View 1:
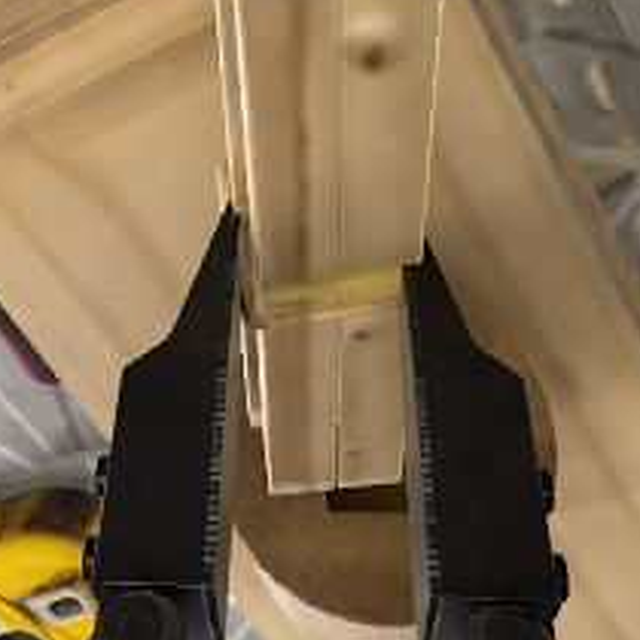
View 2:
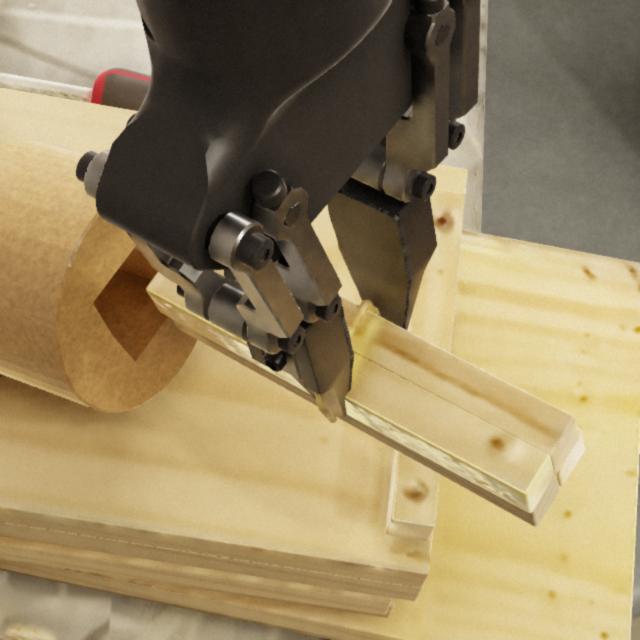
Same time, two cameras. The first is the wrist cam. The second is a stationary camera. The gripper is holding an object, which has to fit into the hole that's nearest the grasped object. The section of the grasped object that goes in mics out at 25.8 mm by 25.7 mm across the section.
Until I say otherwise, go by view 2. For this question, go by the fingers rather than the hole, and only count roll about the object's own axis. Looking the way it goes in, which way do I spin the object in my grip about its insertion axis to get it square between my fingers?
Clockwise
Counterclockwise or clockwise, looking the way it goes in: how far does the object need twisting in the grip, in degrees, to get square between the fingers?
clockwise, 8 degrees
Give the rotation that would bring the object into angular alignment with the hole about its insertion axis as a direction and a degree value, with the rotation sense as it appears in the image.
clockwise 8 deg
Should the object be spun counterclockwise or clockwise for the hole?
Clockwise
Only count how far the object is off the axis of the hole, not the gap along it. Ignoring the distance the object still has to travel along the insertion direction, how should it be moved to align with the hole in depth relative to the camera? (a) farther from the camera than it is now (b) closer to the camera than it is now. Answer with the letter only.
b
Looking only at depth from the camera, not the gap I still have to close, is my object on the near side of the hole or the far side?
It's on the far side.
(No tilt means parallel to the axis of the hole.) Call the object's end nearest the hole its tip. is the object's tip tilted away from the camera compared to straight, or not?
no
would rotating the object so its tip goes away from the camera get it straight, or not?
yes
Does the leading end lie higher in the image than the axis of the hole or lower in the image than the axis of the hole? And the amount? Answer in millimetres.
higher, 10 mm
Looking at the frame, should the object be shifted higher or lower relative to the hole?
Lower
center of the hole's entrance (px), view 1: (380, 436)
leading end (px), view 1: (319, 424)
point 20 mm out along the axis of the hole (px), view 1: (375, 399)
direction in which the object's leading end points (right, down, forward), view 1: [0.06, 0.75, 0.66]
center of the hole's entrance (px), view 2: (141, 296)
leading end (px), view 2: (185, 272)
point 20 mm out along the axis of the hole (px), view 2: (200, 315)
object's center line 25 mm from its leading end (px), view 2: (261, 313)
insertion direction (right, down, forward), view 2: [-0.82, -0.25, 0.52]
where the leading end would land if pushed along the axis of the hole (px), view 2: (163, 265)
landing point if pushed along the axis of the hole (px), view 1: (323, 437)
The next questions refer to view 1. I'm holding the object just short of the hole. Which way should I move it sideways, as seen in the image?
Right.
